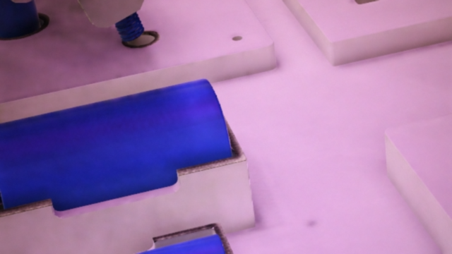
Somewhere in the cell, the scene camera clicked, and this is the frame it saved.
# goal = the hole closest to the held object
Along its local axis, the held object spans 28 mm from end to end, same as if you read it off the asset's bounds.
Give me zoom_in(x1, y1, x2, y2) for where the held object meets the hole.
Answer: zoom_in(90, 0, 190, 100)
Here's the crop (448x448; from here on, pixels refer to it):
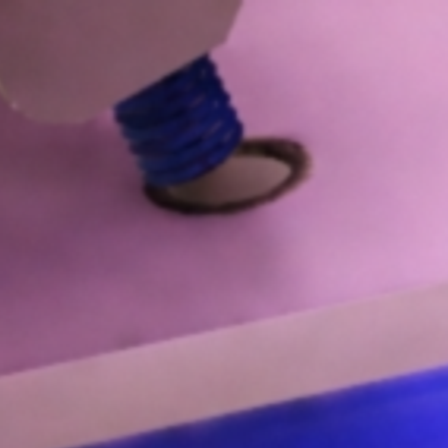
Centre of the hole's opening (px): [228, 175]
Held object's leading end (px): [194, 155]
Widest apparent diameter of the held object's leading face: 115 px
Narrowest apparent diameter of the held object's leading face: 47 px
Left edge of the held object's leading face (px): [141, 177]
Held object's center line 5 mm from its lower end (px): [167, 97]
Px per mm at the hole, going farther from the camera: 5.7
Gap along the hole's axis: 3.6 mm
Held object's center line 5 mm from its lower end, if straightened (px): [183, 93]
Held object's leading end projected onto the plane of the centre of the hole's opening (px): [202, 200]

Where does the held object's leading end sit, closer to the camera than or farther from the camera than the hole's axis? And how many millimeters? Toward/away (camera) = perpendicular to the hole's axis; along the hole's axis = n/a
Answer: Closer, 3.6 mm

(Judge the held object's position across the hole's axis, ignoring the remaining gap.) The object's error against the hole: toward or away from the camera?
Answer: Toward

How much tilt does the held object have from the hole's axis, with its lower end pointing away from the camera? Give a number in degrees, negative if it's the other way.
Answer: 1
